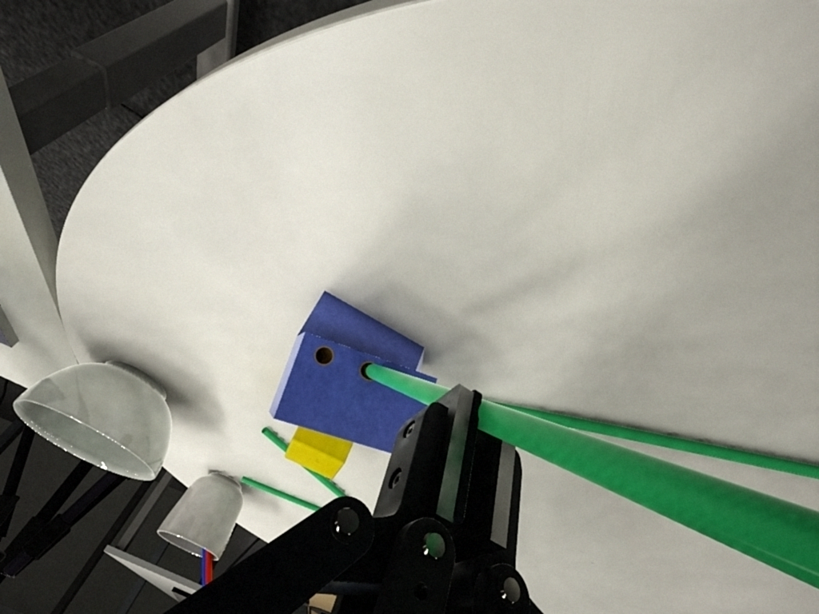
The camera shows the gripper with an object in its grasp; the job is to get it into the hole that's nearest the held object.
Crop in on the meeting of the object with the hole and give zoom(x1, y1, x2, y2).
zoom(320, 320, 420, 420)
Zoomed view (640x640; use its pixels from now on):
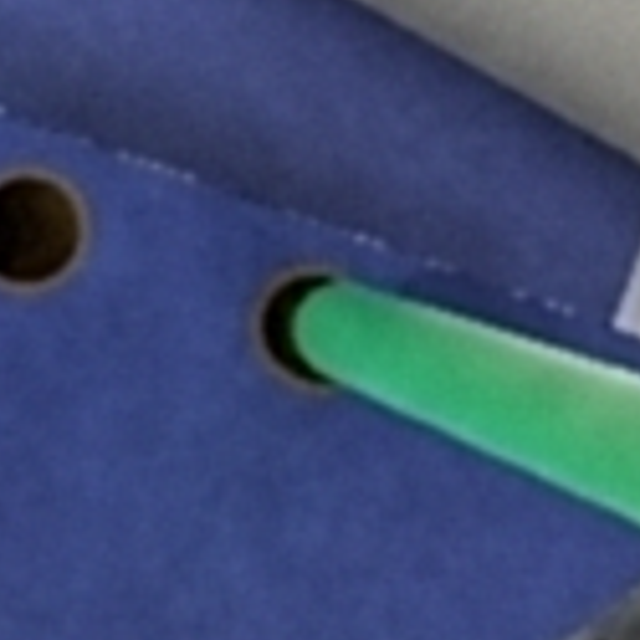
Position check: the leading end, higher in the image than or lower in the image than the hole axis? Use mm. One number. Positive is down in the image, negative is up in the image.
0.0
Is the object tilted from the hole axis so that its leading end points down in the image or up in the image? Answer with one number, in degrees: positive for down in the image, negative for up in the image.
-5
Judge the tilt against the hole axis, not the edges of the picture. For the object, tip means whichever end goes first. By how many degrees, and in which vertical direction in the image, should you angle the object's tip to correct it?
5° down
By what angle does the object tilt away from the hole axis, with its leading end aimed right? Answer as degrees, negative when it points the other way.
2
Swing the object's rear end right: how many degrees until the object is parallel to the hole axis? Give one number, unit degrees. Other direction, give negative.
2
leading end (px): (344, 330)
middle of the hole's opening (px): (318, 329)
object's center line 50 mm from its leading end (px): (506, 395)
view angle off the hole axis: 14 degrees
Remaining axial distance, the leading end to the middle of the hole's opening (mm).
Hard to tell from nearly end-on: about 0 to 26 mm. A look from the side would settle it.
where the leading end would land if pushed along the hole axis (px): (316, 329)
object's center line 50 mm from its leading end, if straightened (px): (528, 336)
